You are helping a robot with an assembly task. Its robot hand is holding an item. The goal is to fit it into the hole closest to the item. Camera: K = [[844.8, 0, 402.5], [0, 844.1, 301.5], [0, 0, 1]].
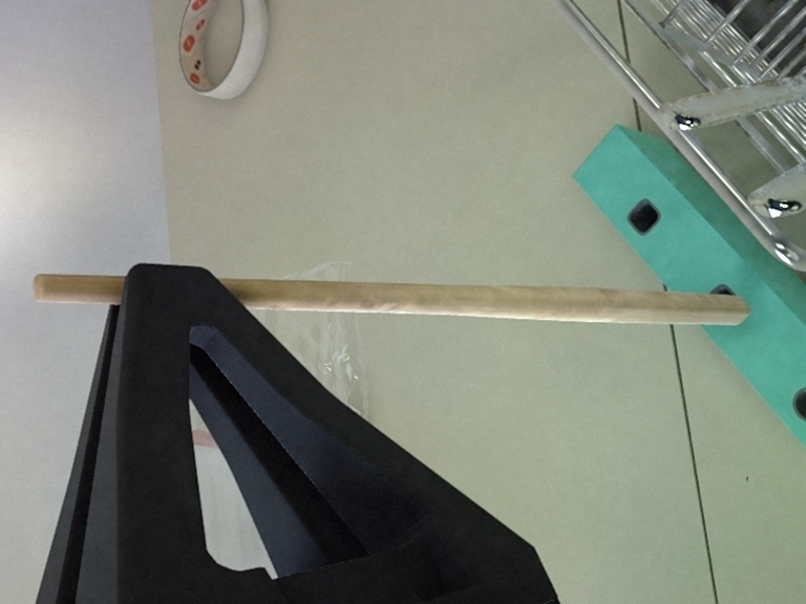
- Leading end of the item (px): (737, 310)
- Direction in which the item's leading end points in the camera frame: [0.73, 0.02, 0.68]
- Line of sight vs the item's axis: 25°
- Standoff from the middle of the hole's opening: 5.8 mm
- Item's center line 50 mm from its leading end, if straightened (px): (669, 307)
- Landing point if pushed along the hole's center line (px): (744, 310)

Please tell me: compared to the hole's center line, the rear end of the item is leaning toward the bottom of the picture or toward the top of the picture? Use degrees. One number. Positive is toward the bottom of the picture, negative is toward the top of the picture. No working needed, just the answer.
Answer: 0

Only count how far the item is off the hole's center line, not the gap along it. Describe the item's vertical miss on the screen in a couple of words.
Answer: Too far down

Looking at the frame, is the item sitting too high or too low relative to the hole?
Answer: Too low

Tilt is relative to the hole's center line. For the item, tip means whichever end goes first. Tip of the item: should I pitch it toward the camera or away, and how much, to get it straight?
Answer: Away, 2°

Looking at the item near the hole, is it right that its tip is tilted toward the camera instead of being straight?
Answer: Yes

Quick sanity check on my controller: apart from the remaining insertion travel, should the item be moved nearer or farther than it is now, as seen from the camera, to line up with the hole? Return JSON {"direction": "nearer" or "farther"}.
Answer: {"direction": "farther"}

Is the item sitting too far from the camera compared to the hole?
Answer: No
